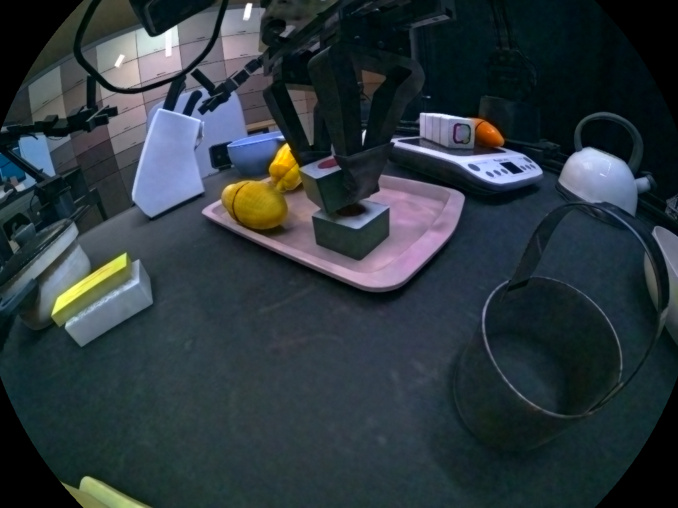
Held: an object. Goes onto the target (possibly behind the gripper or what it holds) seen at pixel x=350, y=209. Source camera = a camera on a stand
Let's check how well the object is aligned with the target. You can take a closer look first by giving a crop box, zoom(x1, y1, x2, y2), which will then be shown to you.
zoom(250, 120, 420, 290)
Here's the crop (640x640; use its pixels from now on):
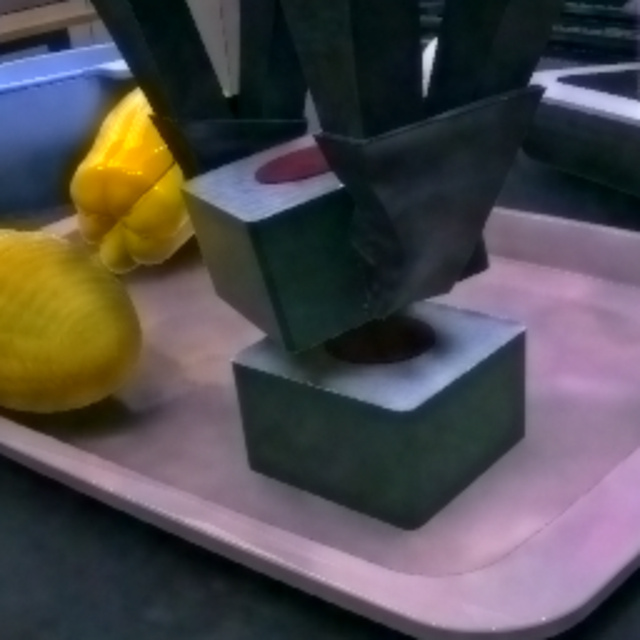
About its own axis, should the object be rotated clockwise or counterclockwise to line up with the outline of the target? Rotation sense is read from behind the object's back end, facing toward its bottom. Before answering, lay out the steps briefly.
Across its bottom, its midline runs from [249, 323] to [435, 244]
Matched to the target, that would run from [275, 332] to [406, 238]
So it's rolled about 25° clockwise
=> Counterclockwise
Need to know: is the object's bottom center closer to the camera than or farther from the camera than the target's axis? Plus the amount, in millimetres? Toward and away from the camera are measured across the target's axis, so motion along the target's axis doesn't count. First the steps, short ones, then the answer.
Bottom at [345, 282], target at [379, 336]
Gap along the axis ≈ 7.7 mm
Pushed straight on, it lands at [349, 323]
Its miss has a component of 15.5 px farther from the camera
Scale that way ≈ 2.41 px/mm
Offset = 15.5 / 2.41 = 6.4 mm
=> 6.4 mm farther
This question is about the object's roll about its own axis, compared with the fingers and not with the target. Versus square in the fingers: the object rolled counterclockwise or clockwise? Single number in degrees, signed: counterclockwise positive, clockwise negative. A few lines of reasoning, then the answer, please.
Across its bottom, its midline runs from [249, 323] to [435, 244]
Square in the fingers, that would run from [255, 327] to [428, 242]
So it's rolled about 7° clockwise
=> -7
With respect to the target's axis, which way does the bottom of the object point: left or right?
Right
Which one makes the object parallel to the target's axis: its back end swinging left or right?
Right
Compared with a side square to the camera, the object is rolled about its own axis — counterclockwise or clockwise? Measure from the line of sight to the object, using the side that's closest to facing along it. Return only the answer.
Counterclockwise
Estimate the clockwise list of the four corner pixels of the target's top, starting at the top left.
[222, 355], [359, 282], [533, 320], [406, 410]
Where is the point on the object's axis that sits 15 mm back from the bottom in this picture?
[322, 199]
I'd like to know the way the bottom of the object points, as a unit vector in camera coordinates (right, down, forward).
[0.25, 0.78, 0.57]
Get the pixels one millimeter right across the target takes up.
6.1
